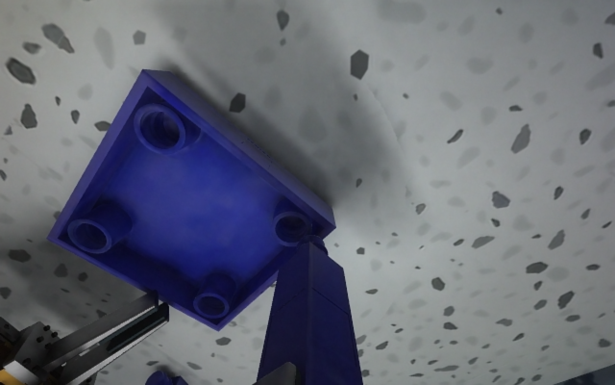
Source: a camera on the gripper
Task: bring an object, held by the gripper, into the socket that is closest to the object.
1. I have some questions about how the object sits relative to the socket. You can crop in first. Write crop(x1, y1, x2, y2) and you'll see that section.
crop(240, 190, 410, 360)
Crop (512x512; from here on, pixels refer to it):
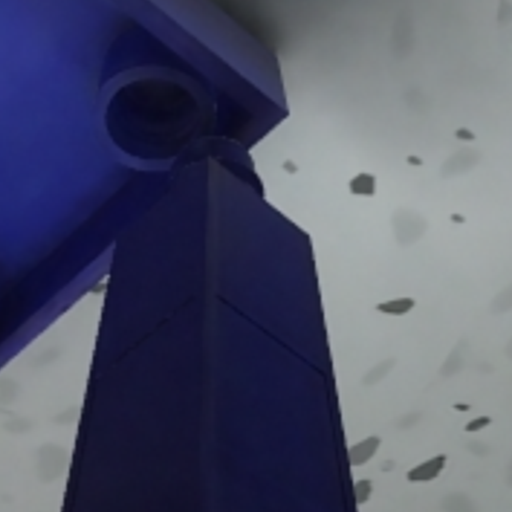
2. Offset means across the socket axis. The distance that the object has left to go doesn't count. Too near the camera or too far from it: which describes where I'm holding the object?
Too far from it.
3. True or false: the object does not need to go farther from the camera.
True
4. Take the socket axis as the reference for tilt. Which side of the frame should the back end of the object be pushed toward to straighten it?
Right
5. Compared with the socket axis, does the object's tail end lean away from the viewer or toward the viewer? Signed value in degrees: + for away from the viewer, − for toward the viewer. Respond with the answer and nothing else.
-2
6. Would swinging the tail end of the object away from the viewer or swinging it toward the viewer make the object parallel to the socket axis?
Away
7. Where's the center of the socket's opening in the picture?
[153, 120]
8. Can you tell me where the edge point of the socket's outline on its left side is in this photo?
[104, 118]
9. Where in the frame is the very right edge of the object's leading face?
[255, 171]
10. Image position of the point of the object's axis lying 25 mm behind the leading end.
[212, 236]
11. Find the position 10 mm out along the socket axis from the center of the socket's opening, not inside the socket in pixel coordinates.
[150, 142]
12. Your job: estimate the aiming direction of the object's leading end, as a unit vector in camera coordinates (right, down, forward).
[0.02, -0.37, 0.93]
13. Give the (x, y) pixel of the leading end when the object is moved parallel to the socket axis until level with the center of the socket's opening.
[213, 142]
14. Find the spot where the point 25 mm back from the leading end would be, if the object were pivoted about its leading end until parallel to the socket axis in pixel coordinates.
[215, 240]
